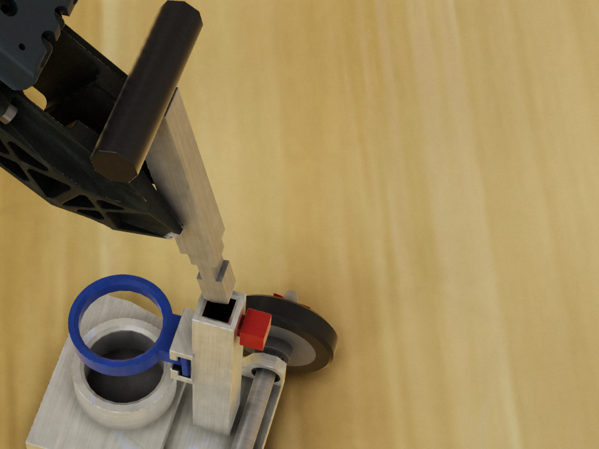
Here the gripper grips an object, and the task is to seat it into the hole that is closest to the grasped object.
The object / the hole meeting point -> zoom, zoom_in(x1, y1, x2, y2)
zoom_in(150, 230, 280, 360)
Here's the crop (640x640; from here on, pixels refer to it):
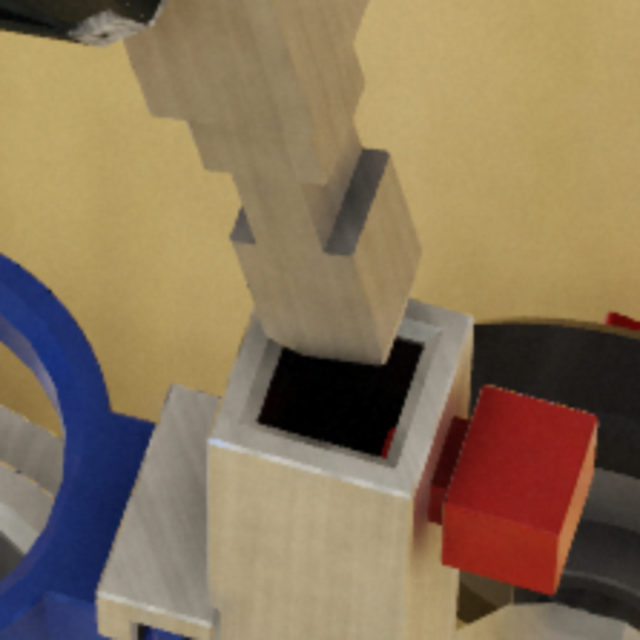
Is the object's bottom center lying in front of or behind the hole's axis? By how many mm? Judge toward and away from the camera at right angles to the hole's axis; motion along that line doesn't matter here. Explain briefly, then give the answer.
Bottom at (355, 325), hole at (341, 376)
Gap along the axis ≈ 2.9 mm
Pushed straight in, it lands at (355, 344)
Its miss has a component of 32.5 px away from the viewer
Scale that way ≈ 12.87 px/mm
Offset = 32.5 / 12.87 = 2.5 mm
Answer: 2.5 mm behind
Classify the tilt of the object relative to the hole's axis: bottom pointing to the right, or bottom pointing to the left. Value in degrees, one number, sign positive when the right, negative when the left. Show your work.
Bottom at (355, 325)
30 mm back along its center line: (261, 60)
If it were straight, that would be at (362, 118)
The difference has a component of 102.3 px to the left
At about 15.2 px/mm, that's 102.3 / 15.2 = 6.7 mm
Its top leans asin(6.7 / 30) = 13° that way, so its bottom points to the right
Answer: +13
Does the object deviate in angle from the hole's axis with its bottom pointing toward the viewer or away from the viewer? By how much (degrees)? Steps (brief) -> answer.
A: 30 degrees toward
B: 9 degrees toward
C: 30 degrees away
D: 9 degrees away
Bottom at (355, 325)
30 mm back along its center line: (261, 60)
If it were straight, that would be at (362, 118)
The difference has a component of 63.3 px away from the viewer
At about 13.29 px/mm, that's 63.3 / 13.29 = 4.8 mm
Its top leans asin(4.8 / 30) = 9° that way, so its bottom points toward the viewer
Answer: B
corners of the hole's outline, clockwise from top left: (292, 294), (432, 333), (389, 459), (248, 420)
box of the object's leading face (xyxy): [291, 277, 420, 374]
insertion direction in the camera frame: [-0.06, 0.50, 0.87]
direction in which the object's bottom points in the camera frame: [0.17, 0.62, 0.77]
